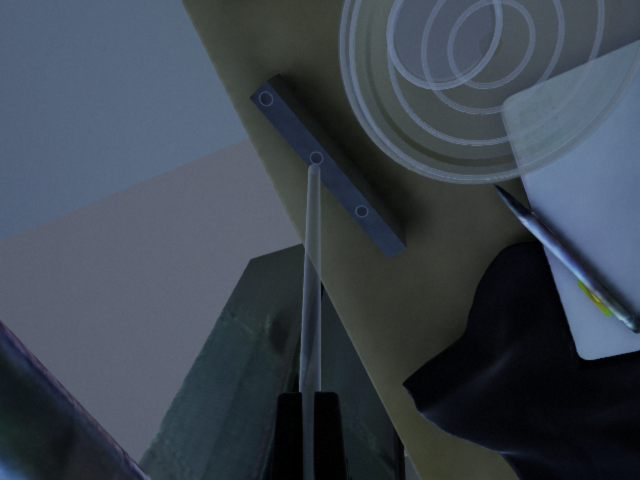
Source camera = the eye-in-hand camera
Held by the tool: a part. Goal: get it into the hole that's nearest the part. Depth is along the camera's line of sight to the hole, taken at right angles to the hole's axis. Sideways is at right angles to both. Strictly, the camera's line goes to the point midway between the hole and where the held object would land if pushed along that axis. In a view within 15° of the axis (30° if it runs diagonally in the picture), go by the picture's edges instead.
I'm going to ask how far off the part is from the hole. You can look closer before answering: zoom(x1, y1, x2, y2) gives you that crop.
zoom(270, 110, 370, 210)
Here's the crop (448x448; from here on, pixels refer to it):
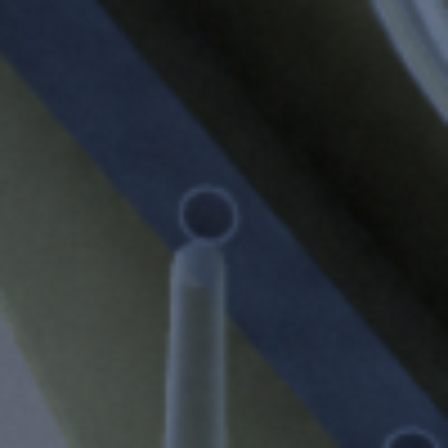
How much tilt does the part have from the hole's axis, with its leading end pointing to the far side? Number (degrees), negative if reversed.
-6
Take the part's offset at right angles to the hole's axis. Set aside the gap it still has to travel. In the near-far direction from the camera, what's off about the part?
It's too near the camera.
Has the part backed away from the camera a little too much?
No
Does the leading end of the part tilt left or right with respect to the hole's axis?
left
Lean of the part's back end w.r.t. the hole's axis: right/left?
right
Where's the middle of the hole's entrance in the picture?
[208, 215]
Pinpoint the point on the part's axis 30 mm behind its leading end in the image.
[196, 408]
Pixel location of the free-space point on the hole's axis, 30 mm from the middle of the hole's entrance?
[173, 294]
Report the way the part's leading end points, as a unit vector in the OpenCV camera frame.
[0.00, -0.62, 0.78]
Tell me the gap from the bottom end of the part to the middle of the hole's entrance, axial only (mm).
32.0 mm
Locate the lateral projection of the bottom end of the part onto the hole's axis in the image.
[170, 300]
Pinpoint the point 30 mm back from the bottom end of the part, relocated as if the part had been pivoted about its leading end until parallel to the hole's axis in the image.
[156, 363]
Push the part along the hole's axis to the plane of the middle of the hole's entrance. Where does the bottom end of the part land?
[233, 182]
